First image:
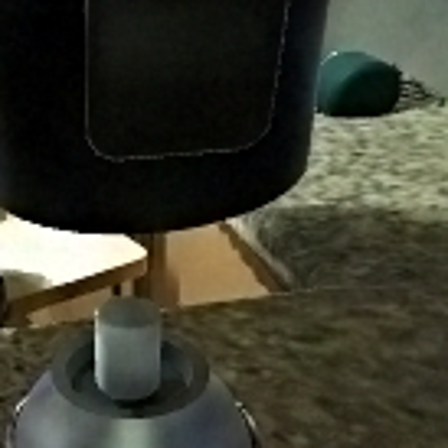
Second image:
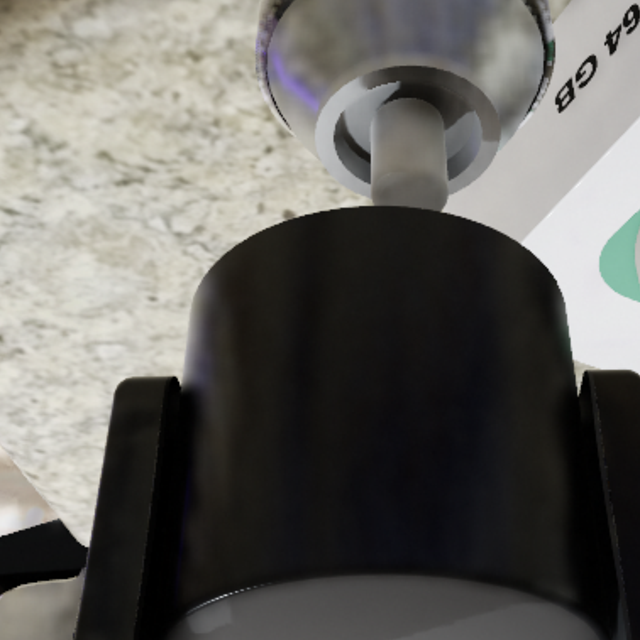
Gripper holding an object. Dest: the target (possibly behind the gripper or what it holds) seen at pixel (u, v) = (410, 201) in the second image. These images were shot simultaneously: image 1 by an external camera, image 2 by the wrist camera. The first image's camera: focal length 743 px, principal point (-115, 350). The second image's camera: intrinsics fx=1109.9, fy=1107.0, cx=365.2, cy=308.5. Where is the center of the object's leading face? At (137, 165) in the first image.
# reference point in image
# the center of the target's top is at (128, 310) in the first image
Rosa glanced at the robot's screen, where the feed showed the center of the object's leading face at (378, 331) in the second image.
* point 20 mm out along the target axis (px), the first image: (128, 214)
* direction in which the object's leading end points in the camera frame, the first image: [0.19, 0.80, 0.56]
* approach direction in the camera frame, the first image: [0.18, 0.80, 0.57]
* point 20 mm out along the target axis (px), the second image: (413, 302)
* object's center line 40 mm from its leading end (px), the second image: (379, 609)
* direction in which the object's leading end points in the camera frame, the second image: [0.00, -0.79, 0.61]
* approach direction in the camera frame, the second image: [0.00, -0.78, 0.62]
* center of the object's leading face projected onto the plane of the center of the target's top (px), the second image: (376, 193)
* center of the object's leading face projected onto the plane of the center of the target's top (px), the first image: (135, 295)
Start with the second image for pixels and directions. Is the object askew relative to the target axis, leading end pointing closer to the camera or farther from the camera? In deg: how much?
closer, 1 deg
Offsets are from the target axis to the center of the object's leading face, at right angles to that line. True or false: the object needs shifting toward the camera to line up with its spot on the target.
False
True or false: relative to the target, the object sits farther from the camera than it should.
False
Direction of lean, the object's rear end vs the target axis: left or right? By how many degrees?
0 deg
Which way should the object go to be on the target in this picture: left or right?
right
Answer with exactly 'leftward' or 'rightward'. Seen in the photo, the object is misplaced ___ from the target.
leftward
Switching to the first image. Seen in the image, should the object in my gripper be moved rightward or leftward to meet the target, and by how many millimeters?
Leftward, 1 mm
